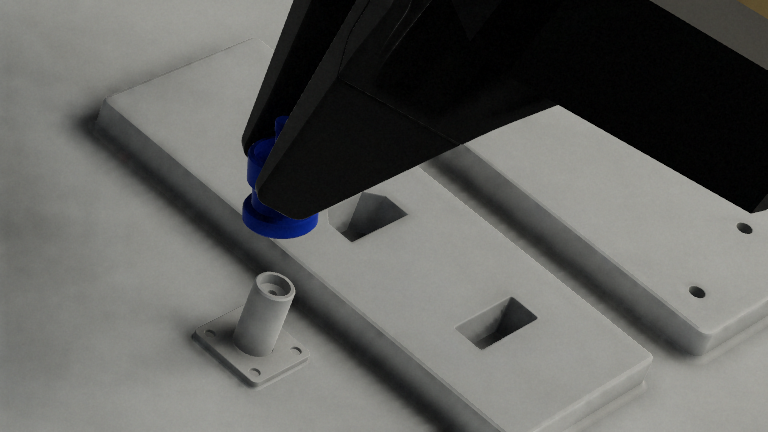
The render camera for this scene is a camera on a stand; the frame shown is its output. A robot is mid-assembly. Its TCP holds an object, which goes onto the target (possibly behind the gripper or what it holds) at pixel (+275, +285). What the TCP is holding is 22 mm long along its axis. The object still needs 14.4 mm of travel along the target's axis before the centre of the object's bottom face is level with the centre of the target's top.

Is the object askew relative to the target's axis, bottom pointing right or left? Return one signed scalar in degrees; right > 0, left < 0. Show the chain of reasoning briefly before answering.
Bottom at (280, 220)
20 mm back along its center line: (284, 129)
If it were straight, that would be at (311, 139)
The difference has a component of 28.8 px left
At about 5.35 px/mm, that's 28.8 / 5.35 = 5.4 mm
Its rear end leans asin(5.4 / 20) = 16° that way, so its bottom points right
Answer: 16
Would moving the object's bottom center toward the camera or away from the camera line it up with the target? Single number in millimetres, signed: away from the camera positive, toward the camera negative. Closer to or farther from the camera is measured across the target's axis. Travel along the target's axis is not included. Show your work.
Bottom at (280, 220), target at (275, 285)
Gap along the axis ≈ 14.4 mm
Pushed straight on, it lands at (258, 275)
Its miss has a component of 2.7 px away from the camera
Scale that way ≈ 3.16 px/mm
Offset = 2.7 / 3.16 = 0.9 mm
Answer: -0.9
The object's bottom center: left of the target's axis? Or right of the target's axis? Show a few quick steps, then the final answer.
Bottom at (280, 220), target at (275, 285)
Gap along the axis ≈ 14.4 mm
Pushed straight on, it lands at (258, 275)
Its miss has a component of 19.2 px left
Scale that way ≈ 5.18 px/mm
Offset = 19.2 / 5.18 = 3.7 mm
Answer: Left
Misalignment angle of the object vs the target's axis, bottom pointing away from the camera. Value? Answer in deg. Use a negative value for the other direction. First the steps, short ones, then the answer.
If it were straight, the object would be seen about 54° from end-on
It's seen about 58° from end-on
Its rear end leans 58 - 54 = 4° away from the camera, so its bottom points toward the camera
Answer: -4
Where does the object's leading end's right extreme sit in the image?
(317, 225)
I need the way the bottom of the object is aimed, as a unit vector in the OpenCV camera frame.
[-0.06, 0.85, 0.52]
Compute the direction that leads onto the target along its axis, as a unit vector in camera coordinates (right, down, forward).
[-0.31, 0.75, 0.58]
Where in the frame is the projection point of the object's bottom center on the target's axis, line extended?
(297, 229)
